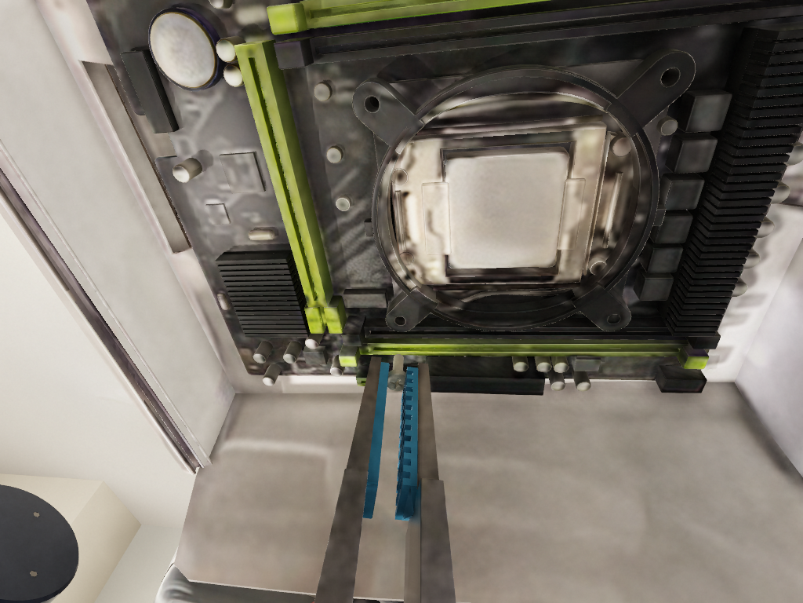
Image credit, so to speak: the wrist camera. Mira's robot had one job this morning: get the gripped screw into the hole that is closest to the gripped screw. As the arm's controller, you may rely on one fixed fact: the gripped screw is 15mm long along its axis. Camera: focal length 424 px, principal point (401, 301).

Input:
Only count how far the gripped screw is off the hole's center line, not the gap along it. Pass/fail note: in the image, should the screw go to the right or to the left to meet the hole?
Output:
To the left
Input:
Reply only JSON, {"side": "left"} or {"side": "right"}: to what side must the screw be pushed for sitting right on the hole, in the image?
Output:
{"side": "left"}
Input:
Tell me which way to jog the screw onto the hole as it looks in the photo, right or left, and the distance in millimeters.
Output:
Left, 2.0 millimeters
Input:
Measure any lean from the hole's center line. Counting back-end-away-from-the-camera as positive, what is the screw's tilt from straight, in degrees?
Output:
-6 degrees
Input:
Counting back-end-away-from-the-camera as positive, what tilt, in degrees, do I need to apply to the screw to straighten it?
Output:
6 degrees
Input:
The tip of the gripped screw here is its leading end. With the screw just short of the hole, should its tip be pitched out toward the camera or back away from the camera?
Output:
Out toward the camera
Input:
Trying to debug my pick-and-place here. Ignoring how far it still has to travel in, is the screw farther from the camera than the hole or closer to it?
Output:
Farther
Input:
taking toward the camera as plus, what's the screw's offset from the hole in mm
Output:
-9.5 mm
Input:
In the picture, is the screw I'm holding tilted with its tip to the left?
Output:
Yes
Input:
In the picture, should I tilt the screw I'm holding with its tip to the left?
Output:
No
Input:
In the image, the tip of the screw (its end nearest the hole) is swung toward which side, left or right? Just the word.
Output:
left
